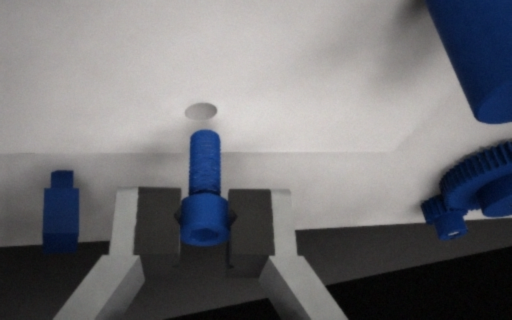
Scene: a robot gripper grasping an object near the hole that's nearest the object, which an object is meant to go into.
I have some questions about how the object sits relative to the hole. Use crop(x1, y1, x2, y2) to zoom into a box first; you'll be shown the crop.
crop(90, 60, 310, 280)
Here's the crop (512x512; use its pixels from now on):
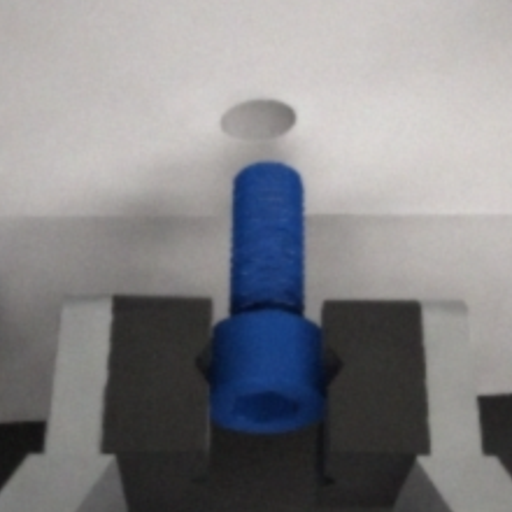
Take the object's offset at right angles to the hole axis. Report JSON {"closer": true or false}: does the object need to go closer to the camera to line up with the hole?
{"closer": false}
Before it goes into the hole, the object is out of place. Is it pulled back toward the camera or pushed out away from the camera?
Pulled back
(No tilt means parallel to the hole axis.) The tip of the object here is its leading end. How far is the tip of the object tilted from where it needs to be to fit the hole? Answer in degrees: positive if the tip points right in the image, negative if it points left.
+7°
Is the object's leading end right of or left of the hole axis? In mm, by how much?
0 mm
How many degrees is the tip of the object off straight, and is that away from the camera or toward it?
6°, away from the camera
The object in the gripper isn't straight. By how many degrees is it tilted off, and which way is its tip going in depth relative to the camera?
6°, tip away from the camera
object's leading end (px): (268, 183)
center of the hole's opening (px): (258, 122)
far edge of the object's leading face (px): (270, 203)
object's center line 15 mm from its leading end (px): (267, 295)
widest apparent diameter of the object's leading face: 71 px
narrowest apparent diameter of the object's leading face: 42 px
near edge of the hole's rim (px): (255, 101)
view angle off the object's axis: 54°
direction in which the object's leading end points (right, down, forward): [-0.05, -0.83, 0.56]
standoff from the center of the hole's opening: 10 mm
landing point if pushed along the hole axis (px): (258, 108)
